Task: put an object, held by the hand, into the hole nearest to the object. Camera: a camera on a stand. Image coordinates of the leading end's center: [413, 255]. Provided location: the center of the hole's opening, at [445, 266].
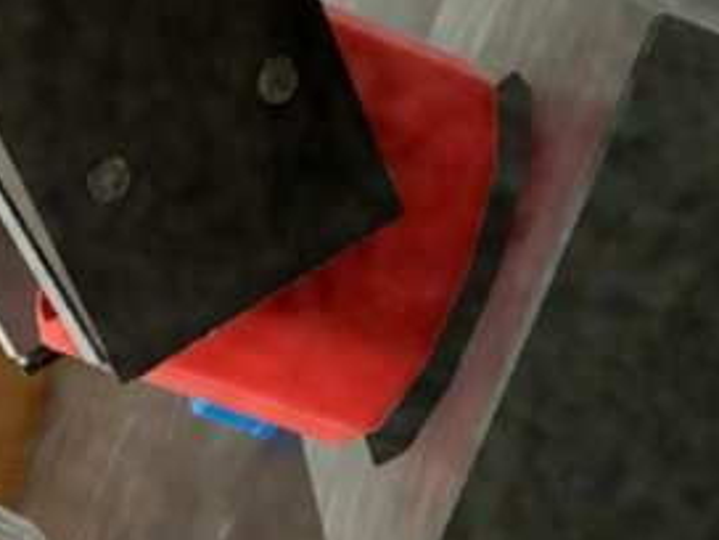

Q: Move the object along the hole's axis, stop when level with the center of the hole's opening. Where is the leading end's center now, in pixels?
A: [445, 266]
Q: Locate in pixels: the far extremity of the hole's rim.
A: [404, 251]
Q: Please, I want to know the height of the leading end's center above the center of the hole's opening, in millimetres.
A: 3.1
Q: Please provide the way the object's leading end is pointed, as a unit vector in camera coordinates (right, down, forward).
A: [0.89, 0.34, 0.31]
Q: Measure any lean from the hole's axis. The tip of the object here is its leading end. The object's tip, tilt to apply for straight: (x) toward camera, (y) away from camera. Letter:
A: x
